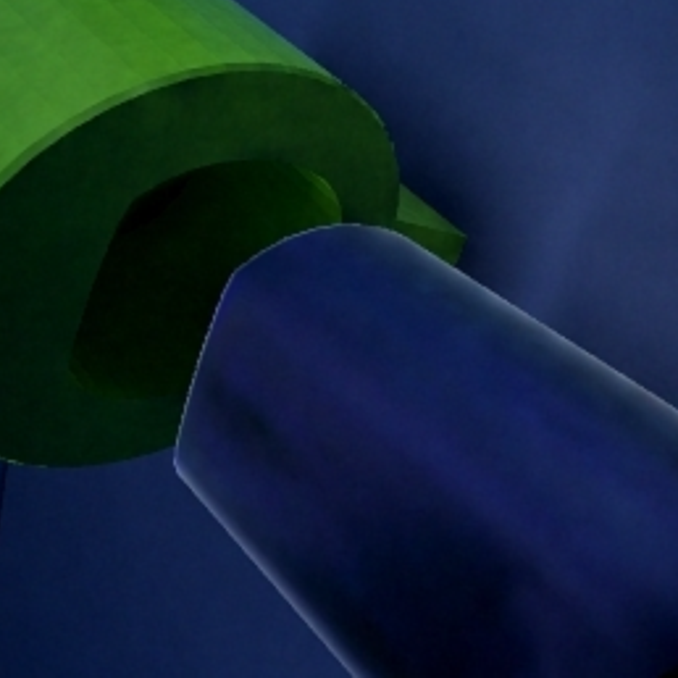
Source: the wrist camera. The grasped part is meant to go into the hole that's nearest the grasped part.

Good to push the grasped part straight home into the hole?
No. Swing the grasped part's rear end 4° left and 8° away from the camera, pivoting on its leading end. Shift the grasped part 2.0 mm left and 1.4 mm toward the camera. Then guide it straight in.
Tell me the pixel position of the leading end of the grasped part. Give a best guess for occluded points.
[308, 352]
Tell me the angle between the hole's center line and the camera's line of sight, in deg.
51°
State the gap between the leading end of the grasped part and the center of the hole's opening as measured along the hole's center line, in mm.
14.1 mm
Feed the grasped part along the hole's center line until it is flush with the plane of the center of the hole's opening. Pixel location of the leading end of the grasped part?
[237, 279]
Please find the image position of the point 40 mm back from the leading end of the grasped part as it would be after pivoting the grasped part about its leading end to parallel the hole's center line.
[579, 633]
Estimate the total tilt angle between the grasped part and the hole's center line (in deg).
9°
